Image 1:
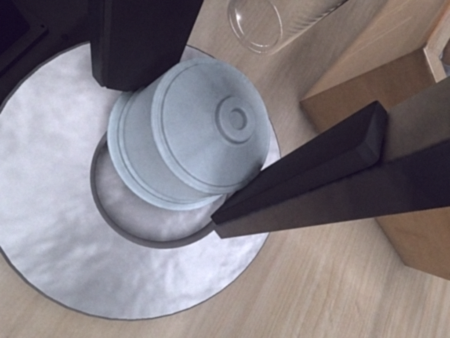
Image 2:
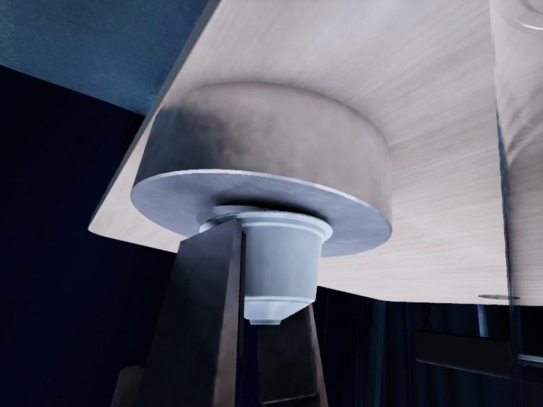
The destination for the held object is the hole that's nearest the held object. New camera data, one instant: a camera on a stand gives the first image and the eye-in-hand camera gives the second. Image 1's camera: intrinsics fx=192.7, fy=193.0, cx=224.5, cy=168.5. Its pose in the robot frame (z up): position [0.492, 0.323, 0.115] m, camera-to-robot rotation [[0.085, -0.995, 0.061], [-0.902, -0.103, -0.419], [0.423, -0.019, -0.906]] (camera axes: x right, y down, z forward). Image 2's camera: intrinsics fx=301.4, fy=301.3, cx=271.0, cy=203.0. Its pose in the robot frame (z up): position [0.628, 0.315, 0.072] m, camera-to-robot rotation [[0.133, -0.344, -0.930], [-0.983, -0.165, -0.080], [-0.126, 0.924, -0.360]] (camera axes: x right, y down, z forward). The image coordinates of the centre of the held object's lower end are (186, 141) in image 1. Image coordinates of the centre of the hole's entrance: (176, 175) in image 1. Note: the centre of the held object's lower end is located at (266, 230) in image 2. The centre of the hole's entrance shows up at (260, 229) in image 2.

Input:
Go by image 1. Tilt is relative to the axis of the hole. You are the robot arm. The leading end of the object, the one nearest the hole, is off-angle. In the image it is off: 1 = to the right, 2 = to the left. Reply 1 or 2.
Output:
2

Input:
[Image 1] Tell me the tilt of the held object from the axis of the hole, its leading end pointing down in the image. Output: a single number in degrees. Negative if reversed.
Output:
1

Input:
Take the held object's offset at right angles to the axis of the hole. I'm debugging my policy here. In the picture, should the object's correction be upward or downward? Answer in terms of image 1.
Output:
Downward
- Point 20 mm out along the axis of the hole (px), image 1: (188, 176)
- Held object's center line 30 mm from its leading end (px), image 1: (225, 124)
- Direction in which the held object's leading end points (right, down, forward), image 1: [-0.53, 0.04, 0.85]
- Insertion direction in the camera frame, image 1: [-0.42, 0.02, 0.91]
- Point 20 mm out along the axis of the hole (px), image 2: (253, 272)
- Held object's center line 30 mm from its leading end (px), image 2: (265, 306)
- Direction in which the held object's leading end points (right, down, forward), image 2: [0.00, -0.93, 0.37]
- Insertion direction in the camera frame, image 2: [0.13, -0.92, 0.36]
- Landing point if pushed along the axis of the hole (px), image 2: (267, 221)
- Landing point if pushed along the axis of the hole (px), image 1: (183, 143)
